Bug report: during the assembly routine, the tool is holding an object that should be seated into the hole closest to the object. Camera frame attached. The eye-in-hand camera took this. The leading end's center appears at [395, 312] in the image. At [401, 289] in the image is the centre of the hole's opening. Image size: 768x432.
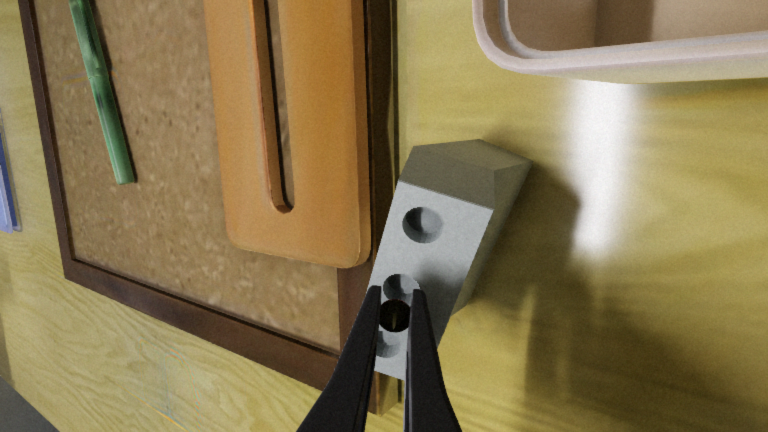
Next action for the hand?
Tilt the object's back end 4 degrees left and 15 degrees to the far side, pivoting on its leading end. Then guide it straight in.
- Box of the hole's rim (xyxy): [382, 273, 420, 305]
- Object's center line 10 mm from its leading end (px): [393, 327]
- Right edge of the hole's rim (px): [419, 295]
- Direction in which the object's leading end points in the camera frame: [0.06, -0.23, 0.97]
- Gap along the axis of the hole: 11.5 mm
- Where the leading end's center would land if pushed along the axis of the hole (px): [401, 290]
